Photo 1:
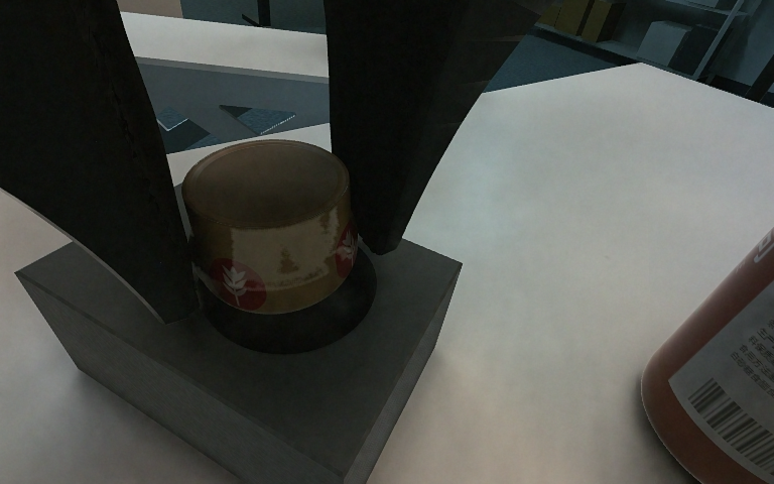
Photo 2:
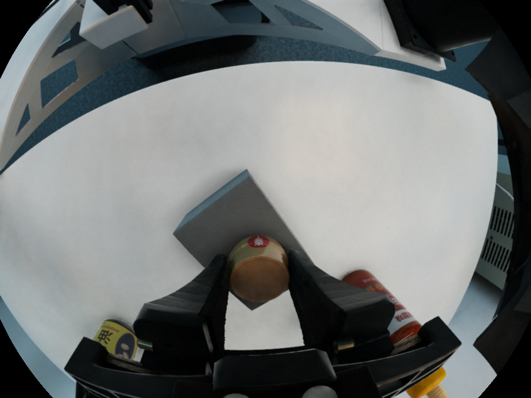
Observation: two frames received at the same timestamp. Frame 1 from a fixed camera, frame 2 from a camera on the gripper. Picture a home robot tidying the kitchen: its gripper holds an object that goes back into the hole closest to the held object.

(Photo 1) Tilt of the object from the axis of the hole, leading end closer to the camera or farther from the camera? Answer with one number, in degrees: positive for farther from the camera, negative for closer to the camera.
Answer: 0

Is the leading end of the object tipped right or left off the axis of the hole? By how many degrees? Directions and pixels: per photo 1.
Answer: right, 3°

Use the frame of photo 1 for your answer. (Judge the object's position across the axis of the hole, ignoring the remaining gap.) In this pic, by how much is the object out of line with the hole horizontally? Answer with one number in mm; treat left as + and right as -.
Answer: +2.2 mm

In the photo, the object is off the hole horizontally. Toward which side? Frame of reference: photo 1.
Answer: The left side

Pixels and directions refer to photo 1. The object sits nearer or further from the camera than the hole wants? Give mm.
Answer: Further, 4.8 mm.
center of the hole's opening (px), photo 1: [290, 278]
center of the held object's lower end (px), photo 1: [280, 254]
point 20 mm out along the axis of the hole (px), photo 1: [287, 209]
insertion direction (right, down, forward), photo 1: [-0.12, 0.75, 0.65]
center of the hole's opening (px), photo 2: [258, 264]
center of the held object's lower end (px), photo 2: [257, 260]
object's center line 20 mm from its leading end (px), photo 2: [259, 279]
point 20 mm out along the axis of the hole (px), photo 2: [262, 283]
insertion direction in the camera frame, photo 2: [-0.14, -0.25, 0.96]
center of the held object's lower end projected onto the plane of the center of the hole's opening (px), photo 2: [257, 257]
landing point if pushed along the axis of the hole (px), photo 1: [280, 264]

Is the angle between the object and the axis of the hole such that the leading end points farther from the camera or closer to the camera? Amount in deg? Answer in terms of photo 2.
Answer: farther, 1°
